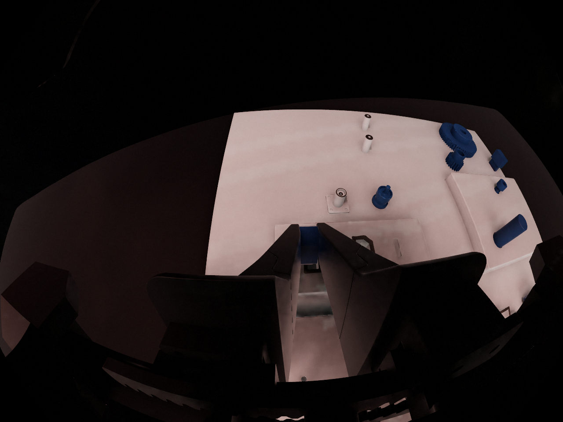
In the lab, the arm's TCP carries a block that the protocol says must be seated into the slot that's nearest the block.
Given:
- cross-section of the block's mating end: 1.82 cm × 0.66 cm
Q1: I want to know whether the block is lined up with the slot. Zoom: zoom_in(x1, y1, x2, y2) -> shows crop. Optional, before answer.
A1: zoom_in(250, 210, 350, 310)
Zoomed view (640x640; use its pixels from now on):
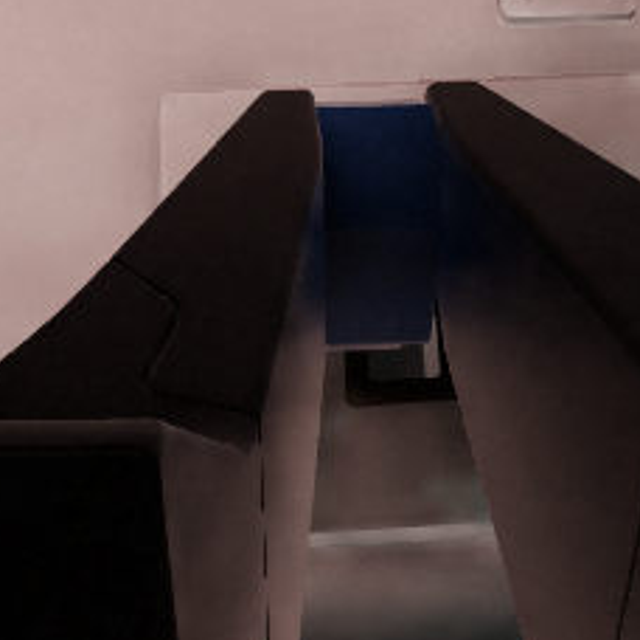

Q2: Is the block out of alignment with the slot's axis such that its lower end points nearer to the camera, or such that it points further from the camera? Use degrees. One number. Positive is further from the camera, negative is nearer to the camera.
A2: 6.7

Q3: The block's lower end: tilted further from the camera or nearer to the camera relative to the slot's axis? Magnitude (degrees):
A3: further, 6.7°

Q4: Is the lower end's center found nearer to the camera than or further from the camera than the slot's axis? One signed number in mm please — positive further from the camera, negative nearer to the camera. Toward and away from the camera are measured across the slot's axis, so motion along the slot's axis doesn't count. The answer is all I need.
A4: -4

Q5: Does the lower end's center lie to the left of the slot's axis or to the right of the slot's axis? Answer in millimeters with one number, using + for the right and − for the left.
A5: -5

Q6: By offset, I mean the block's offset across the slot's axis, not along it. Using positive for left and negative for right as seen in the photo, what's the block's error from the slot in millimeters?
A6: +5 mm

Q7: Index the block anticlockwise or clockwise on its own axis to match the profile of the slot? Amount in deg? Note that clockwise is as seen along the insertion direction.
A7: anticlockwise, 1.3°

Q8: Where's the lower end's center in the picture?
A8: [360, 252]

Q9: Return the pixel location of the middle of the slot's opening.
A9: [398, 289]

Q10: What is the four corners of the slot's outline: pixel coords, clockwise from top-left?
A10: [356, 205], [425, 202], [441, 377], [368, 381]

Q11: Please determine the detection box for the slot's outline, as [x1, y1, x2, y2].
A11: [356, 202, 441, 381]

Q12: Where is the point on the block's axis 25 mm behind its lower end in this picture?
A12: [378, 169]

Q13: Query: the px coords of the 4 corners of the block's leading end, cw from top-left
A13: [320, 159], [391, 157], [400, 348], [327, 351]

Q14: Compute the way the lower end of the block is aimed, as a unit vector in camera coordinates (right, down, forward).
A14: [0.05, 0.42, 0.91]

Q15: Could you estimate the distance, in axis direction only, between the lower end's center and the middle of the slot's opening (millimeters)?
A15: 17 mm

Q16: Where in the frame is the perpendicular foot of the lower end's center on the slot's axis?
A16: [417, 229]

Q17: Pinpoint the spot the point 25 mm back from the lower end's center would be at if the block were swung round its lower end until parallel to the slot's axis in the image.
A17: [385, 134]

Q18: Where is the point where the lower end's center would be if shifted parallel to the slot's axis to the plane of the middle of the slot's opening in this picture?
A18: [347, 311]
